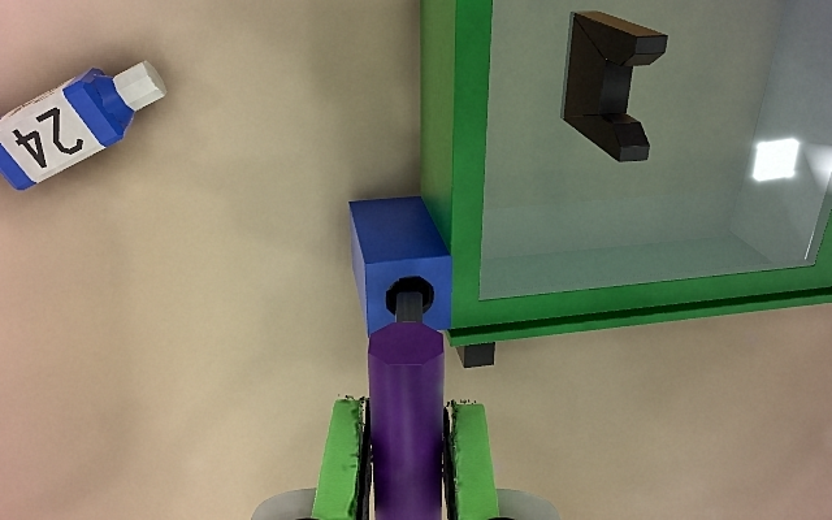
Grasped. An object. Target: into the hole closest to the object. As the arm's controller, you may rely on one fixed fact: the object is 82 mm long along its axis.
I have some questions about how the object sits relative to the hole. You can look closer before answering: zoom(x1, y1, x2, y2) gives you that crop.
zoom(360, 240, 490, 370)
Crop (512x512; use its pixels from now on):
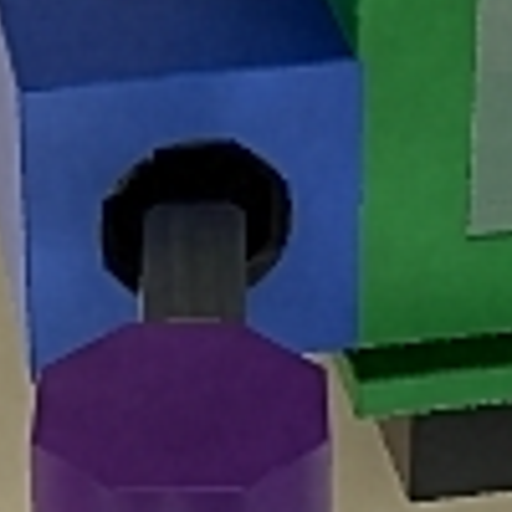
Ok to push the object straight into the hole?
Not yet. Swing the object's rear end 9.9° right and 3.9° to the far side, pivoting on its leading end. Then slide it straight in.
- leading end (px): (195, 233)
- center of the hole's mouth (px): (196, 225)
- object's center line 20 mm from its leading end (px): (193, 370)
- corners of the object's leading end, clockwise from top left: (151, 196), (238, 195), (238, 270), (152, 270)
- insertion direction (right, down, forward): [-0.19, -0.46, 0.87]
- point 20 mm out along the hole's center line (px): (244, 362)
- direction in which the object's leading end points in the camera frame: [0.00, -0.46, 0.89]
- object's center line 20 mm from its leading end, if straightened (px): (243, 371)
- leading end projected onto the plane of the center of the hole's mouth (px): (193, 227)
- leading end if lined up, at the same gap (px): (198, 231)
